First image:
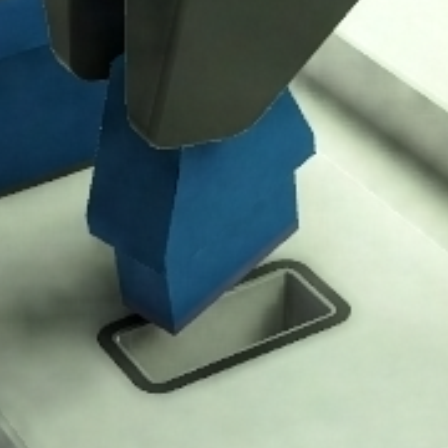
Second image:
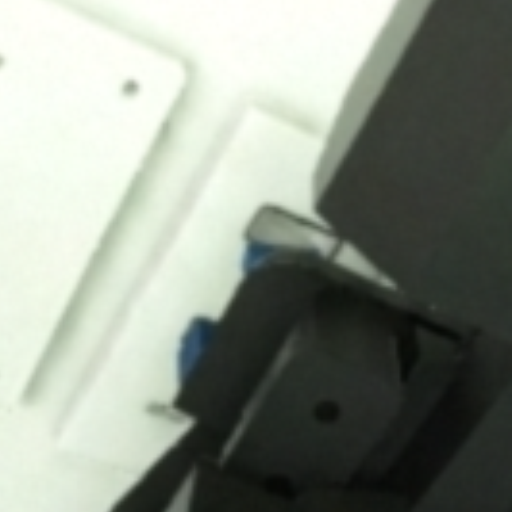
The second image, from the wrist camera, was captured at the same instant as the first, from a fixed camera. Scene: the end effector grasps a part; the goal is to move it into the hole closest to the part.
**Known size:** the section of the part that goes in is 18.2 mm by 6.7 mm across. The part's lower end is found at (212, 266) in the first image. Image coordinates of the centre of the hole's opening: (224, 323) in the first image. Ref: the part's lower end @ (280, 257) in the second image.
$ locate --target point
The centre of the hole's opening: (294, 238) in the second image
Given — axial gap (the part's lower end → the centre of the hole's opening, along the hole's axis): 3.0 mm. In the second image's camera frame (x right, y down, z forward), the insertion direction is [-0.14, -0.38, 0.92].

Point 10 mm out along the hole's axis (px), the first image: (224, 237)
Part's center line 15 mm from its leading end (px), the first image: (198, 147)
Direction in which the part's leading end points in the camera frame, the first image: [0.16, 0.77, 0.62]
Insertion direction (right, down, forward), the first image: [0.07, 0.84, 0.54]
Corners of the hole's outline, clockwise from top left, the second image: (266, 210), (337, 240), (321, 264), (251, 235)
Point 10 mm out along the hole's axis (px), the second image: (300, 260)
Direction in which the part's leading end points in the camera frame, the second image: [-0.27, -0.38, 0.88]
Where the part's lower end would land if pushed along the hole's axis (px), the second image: (278, 251)
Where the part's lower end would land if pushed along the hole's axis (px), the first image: (212, 290)

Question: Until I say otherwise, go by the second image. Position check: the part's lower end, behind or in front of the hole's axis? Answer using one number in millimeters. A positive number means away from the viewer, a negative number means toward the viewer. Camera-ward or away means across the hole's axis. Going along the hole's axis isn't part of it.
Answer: +2.6

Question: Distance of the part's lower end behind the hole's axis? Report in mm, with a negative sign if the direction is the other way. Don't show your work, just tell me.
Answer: +2.6

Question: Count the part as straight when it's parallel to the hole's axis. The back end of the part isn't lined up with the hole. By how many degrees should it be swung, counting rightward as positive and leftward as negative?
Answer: -8°

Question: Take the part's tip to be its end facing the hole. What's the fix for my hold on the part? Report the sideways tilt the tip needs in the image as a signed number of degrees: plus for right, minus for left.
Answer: 8°

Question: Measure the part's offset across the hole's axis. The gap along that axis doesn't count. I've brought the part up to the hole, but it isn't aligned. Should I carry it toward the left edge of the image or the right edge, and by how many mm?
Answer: The right edge, 4.4 mm

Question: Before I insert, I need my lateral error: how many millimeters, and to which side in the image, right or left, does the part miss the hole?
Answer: 4.4 mm, left

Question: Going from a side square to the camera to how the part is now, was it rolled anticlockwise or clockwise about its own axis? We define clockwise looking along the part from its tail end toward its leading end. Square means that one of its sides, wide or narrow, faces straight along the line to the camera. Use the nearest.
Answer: Clockwise

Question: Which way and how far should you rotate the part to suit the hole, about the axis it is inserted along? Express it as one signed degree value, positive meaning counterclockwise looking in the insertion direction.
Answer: -16°

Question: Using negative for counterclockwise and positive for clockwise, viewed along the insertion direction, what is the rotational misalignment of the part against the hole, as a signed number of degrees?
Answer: -16°

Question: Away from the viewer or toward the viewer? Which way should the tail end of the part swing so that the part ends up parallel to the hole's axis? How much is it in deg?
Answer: Toward, 2°

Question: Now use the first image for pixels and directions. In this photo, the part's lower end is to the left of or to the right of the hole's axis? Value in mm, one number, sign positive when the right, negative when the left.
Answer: -1.1

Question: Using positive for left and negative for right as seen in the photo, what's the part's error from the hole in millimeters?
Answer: +1.1 mm
